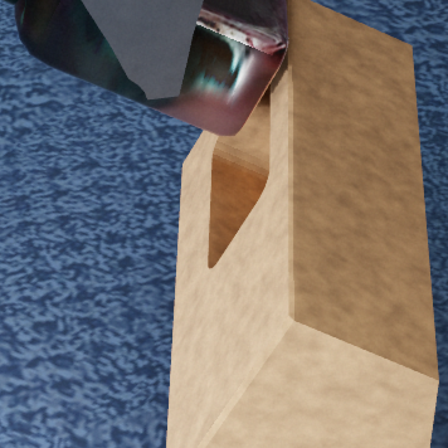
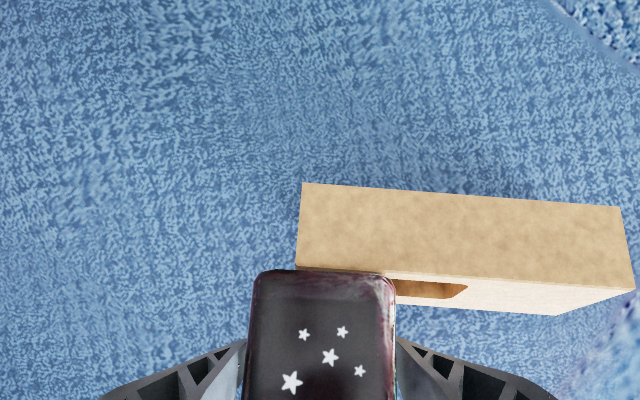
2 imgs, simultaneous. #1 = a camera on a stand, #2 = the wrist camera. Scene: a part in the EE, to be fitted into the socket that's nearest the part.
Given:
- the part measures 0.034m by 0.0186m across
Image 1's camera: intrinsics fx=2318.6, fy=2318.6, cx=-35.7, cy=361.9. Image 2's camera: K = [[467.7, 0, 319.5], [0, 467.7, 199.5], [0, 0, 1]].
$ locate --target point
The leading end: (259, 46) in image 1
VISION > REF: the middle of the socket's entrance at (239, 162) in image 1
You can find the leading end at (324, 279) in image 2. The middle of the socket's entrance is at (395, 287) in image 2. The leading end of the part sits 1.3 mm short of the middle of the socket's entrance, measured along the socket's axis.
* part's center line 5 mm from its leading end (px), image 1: (231, 34)
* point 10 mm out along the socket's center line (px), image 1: (180, 137)
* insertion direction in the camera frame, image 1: [0.91, 0.37, 0.18]
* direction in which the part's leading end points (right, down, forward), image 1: [0.92, 0.35, 0.19]
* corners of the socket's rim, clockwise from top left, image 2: (333, 274), (472, 284), (449, 299), (329, 290)
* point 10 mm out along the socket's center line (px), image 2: (395, 325)
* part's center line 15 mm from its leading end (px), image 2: (321, 341)
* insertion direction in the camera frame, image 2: [0.07, -0.92, 0.39]
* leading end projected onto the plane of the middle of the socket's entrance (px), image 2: (324, 274)
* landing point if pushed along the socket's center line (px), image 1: (267, 50)
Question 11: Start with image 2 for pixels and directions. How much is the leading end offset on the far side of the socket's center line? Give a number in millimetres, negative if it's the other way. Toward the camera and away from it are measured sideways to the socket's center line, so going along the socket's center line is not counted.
-10.8
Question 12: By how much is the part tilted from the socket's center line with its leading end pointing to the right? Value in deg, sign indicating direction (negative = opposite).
-1
